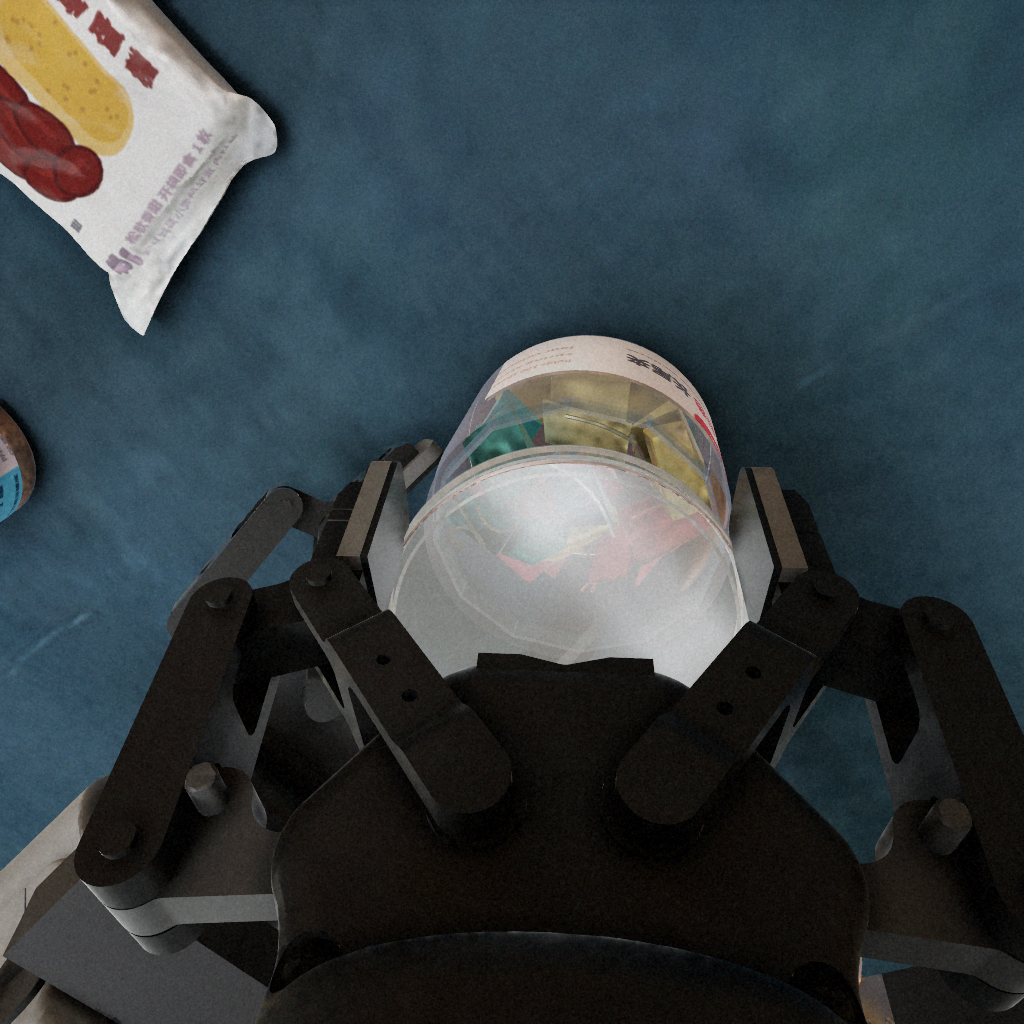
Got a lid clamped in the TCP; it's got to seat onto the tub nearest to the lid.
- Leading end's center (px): [563, 614]
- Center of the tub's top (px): [574, 541]
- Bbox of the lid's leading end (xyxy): [387, 443, 743, 754]
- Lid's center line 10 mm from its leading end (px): [563, 633]
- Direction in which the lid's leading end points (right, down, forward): [0.05, -0.38, 0.92]
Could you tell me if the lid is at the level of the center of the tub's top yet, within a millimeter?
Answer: No
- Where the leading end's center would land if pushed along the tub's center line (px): [572, 551]
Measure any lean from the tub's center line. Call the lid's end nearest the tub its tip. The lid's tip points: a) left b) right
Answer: a
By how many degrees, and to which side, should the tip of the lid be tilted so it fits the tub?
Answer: 5° to the right
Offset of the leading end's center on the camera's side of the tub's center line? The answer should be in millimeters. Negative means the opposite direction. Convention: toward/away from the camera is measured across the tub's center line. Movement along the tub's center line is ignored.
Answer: -3.9
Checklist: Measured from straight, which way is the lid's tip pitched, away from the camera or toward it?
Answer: The tip is pitched 10° away from the camera.
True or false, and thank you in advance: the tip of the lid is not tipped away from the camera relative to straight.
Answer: False
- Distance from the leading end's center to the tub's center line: 3.9 mm
